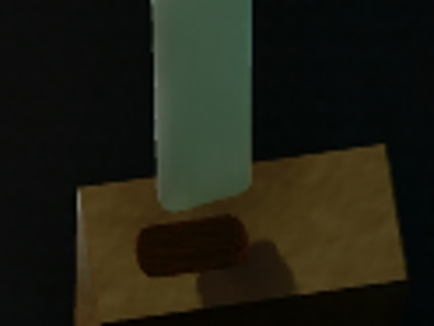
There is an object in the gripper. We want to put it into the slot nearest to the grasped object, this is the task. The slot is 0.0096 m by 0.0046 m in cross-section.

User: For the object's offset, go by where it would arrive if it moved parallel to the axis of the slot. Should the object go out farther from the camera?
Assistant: No
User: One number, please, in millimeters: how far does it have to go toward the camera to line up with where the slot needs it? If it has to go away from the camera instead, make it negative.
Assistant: +4.3 mm
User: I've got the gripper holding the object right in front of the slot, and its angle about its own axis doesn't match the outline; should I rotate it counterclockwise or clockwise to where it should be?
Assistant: Rotate it 9.4° clockwise.
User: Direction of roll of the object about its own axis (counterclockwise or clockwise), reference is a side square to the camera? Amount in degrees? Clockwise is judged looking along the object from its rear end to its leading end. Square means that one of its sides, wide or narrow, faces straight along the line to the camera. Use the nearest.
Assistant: Counterclockwise, 17.8°
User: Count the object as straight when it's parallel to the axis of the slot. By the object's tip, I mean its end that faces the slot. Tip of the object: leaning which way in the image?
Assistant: Right
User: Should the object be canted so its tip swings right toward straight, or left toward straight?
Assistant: Left
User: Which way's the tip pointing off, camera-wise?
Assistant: Toward the camera.
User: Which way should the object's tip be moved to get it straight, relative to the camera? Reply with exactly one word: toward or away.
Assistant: away
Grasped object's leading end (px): [203, 187]
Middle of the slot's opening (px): [191, 246]
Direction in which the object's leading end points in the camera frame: [0.03, 0.51, 0.86]
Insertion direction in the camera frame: [0.00, 0.26, 0.96]
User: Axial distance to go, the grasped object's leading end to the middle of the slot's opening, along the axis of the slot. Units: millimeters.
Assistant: Can't tell exactly from nearly end-on: about 0 to 13 mm. A look from the side would settle it.
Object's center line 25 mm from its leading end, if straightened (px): [211, 104]
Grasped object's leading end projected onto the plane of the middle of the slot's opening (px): [202, 198]
